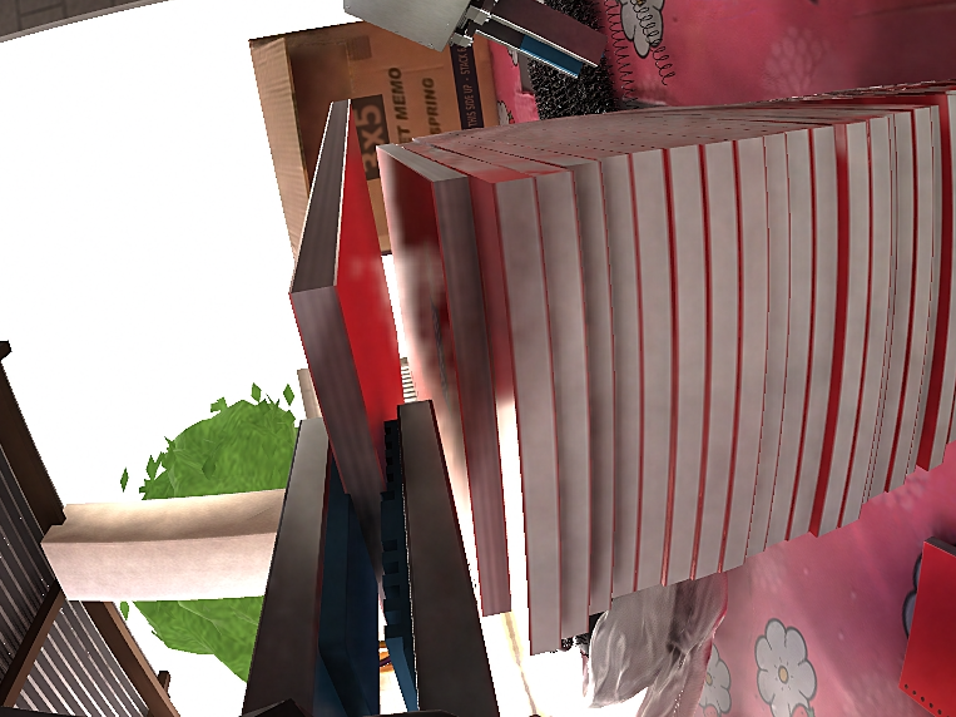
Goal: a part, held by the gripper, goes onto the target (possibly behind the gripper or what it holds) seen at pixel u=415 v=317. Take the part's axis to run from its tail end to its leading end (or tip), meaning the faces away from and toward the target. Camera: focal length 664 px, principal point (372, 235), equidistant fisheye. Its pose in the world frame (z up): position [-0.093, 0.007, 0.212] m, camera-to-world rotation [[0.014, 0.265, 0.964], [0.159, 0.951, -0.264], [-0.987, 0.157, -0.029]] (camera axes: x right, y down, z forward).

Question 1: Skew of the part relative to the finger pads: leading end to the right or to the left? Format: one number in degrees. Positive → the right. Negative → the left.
90.0
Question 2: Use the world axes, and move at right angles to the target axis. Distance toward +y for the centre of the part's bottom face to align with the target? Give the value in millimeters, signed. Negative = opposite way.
-1
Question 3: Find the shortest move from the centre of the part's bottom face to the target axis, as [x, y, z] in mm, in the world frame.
[13.9, -1.3, 0.0]
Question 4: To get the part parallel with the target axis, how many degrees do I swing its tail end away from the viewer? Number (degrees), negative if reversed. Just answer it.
-4.6
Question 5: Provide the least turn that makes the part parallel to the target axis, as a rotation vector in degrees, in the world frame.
[0, -5, 0]
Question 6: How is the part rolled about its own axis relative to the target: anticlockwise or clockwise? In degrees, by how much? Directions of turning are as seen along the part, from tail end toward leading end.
clockwise, 10.6 deg
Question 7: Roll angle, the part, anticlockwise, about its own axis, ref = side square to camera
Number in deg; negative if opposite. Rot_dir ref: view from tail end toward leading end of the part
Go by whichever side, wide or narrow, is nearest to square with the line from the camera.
-28.3
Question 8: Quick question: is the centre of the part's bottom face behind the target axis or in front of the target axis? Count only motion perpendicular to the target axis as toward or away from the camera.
in front
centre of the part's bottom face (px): (381, 320)
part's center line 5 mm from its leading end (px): (360, 324)
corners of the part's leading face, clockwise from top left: (350, 99), (397, 331), (432, 666), (336, 285)
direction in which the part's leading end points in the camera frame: [0.98, -0.18, -0.05]
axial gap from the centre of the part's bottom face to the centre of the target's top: 9 mm
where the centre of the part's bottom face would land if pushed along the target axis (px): (419, 314)
